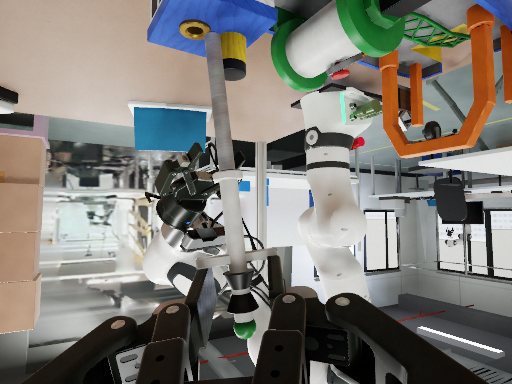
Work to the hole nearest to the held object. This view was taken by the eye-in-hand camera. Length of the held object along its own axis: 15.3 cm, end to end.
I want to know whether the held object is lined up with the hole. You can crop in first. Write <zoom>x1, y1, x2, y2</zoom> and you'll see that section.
<zoom>170, 0, 280, 110</zoom>
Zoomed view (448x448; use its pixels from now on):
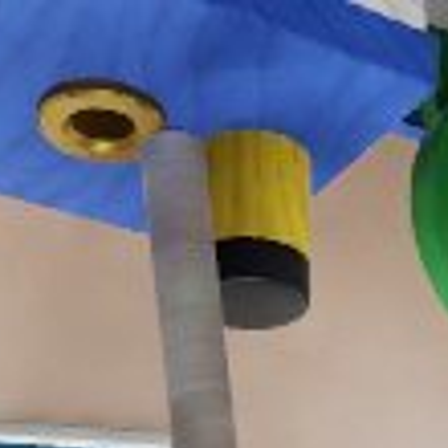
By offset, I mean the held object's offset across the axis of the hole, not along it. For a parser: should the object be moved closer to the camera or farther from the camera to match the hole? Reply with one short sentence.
It should be moved farther from the camera.
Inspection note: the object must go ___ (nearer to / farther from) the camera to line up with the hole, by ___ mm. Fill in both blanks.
Farther from, 11 mm
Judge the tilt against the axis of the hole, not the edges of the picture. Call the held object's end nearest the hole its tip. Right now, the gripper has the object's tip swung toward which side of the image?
Left
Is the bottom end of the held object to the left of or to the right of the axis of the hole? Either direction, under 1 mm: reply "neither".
right
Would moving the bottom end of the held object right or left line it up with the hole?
left
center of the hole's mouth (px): (102, 130)
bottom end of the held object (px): (169, 134)
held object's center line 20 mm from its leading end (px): (187, 289)
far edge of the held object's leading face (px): (168, 150)
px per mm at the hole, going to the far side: 4.2
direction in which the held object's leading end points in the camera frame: [-0.12, -0.99, 0.06]
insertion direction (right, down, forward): [0.00, -1.00, 0.08]
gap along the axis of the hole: 6 mm
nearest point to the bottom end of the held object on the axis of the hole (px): (101, 173)
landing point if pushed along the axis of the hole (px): (170, 89)
